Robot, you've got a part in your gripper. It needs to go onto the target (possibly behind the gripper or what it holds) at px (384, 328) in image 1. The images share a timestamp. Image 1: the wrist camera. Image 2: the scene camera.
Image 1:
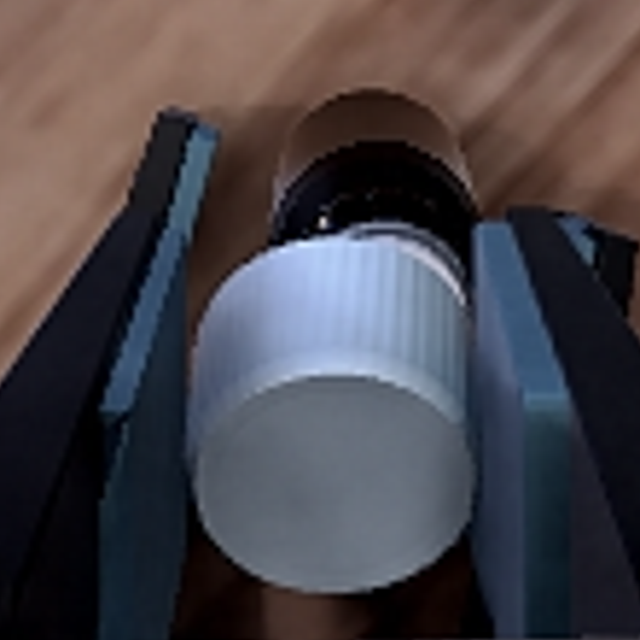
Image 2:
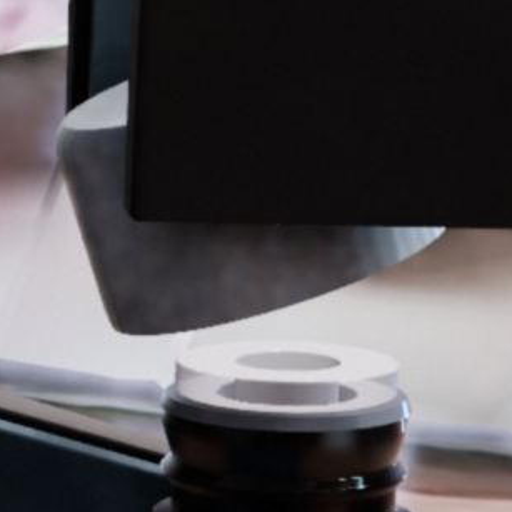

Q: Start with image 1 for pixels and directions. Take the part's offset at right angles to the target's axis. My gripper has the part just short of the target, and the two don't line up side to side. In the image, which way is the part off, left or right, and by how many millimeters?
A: Left, 5.0 mm

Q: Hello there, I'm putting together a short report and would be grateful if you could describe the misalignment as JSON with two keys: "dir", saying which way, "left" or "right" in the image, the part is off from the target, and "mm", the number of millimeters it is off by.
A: {"dir": "left", "mm": 5.0}

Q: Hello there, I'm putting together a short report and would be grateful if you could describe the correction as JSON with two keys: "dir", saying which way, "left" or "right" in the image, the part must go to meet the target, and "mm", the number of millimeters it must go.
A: {"dir": "right", "mm": 5.0}

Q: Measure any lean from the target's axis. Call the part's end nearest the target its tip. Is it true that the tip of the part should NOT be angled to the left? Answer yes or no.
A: no

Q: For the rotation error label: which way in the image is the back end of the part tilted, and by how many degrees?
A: Left, 2°

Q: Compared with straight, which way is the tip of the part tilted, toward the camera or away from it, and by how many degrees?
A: Toward the camera, 19°

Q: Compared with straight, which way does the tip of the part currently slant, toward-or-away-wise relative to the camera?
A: Toward the camera
